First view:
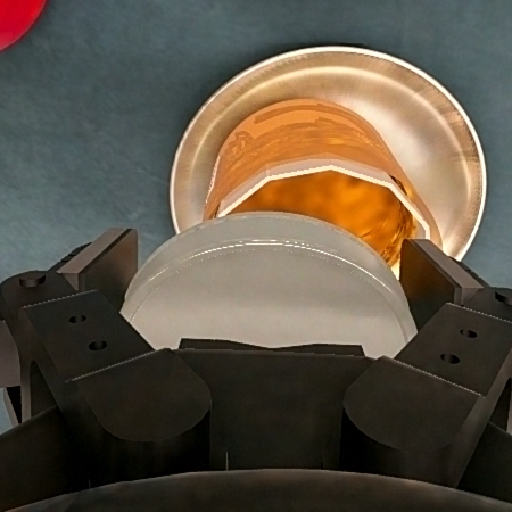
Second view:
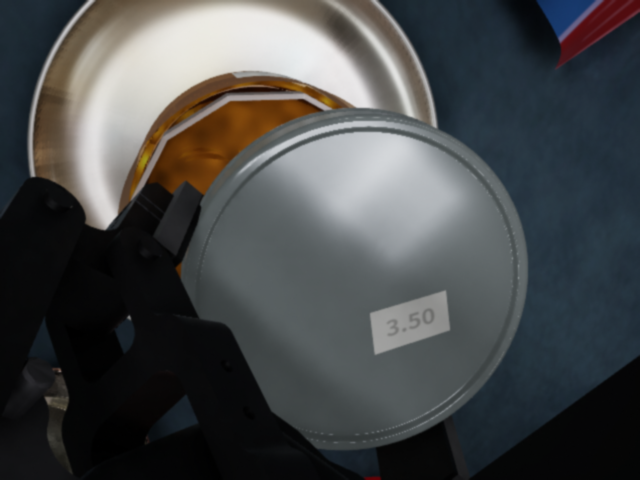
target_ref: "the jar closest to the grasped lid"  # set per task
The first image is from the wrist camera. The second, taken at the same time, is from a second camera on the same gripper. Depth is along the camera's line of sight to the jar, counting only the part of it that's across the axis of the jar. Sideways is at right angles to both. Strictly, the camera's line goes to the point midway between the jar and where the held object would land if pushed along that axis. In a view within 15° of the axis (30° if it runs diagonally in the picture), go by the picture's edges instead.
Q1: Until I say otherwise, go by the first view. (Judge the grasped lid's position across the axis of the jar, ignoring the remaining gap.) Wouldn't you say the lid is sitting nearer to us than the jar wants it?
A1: No

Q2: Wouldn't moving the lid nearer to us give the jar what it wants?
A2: Yes

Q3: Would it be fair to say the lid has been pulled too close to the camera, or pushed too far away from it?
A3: pushed

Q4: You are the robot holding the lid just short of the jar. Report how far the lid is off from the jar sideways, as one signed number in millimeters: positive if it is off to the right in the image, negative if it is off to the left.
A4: -18 mm

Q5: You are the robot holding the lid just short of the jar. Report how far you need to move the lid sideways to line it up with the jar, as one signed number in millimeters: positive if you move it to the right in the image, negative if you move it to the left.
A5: +18 mm

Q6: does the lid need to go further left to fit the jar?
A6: no
